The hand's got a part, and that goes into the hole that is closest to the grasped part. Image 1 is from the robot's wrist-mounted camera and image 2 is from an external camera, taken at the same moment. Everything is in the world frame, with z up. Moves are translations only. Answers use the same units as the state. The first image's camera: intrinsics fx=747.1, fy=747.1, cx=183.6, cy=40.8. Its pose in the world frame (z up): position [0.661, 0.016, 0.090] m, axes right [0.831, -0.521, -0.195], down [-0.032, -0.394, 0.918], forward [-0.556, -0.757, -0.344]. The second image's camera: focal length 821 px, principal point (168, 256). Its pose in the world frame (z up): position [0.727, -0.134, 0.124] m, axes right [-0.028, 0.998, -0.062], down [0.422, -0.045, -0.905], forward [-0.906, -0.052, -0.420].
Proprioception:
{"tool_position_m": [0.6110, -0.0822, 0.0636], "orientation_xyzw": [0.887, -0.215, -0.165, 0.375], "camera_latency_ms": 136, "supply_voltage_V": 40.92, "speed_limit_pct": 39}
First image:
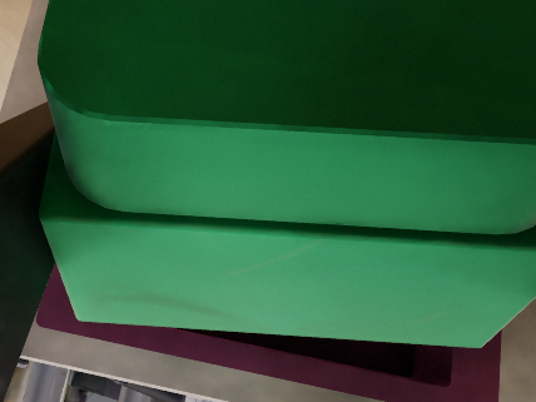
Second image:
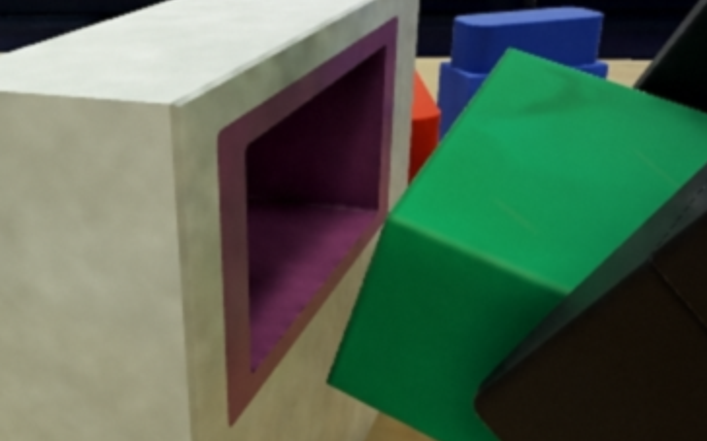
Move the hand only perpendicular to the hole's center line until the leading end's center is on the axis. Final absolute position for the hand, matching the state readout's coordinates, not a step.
[0.6109, -0.0821, 0.0637]
